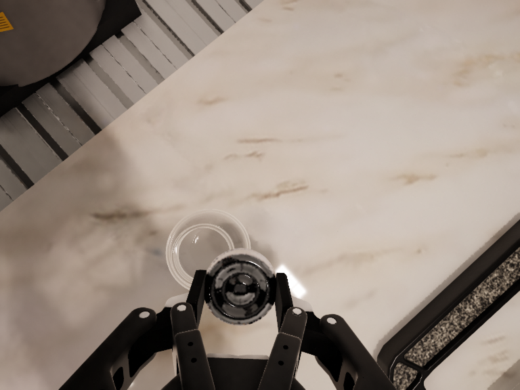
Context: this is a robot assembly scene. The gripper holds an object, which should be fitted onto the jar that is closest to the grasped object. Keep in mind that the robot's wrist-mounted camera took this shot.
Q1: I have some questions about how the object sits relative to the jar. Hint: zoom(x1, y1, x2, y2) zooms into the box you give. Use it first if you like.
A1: zoom(140, 140, 390, 390)
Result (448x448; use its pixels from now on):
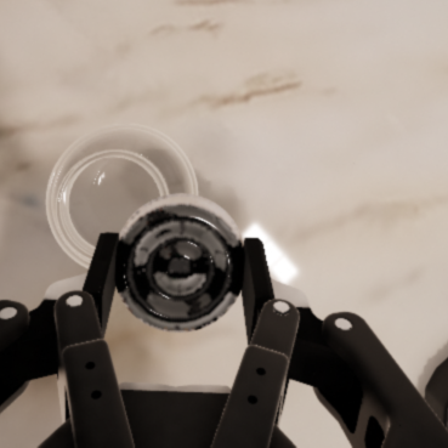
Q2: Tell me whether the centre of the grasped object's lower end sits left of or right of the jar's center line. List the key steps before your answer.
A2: Leading end at (180, 256), jar at (111, 207)
Gap along the axis ≈ 8.3 mm
Pushed straight on, it lands at (180, 252)
Its miss has a component of 69.6 px right
Scale that way ≈ 2.36 px/mm
Offset = 69.6 / 2.36 = 29.5 mm
Final answer: Right
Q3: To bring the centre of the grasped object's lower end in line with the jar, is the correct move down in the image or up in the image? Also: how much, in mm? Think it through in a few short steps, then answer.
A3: Leading end at (180, 256), jar at (111, 207)
Gap along the axis ≈ 8.3 mm
Pushed straight on, it lands at (180, 252)
Its miss has a component of 45.9 px down in the image
Scale that way ≈ 2.39 px/mm
Offset = 45.9 / 2.39 = 19.2 mm
Final answer: 19.2 mm up
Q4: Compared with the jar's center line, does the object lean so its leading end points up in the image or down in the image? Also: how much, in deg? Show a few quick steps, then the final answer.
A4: Leading end at (180, 256)
10 mm back along its center line: (180, 265)
If it were straight, that would be at (180, 261)
The difference has a component of 4.0 px down in the image
At about 2.63 px/mm, that's 4.0 / 2.63 = 1.5 mm
Its back end leans asin(1.5 / 10) = 9° that way, so its leading end points up in the image
Final answer: 9° up
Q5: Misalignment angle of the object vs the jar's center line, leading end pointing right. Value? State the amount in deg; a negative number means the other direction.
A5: 0
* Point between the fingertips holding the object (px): (180, 251)
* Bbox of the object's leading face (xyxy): [115, 193, 243, 318]
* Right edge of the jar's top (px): (167, 206)
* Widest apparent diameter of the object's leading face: 129 px
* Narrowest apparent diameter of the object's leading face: 125 px
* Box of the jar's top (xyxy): [55, 151, 167, 264]
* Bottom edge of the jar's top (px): (110, 264)
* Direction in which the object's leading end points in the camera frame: [-0.06, -0.05, 1.00]
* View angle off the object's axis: 20°
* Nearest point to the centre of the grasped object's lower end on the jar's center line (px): (108, 209)
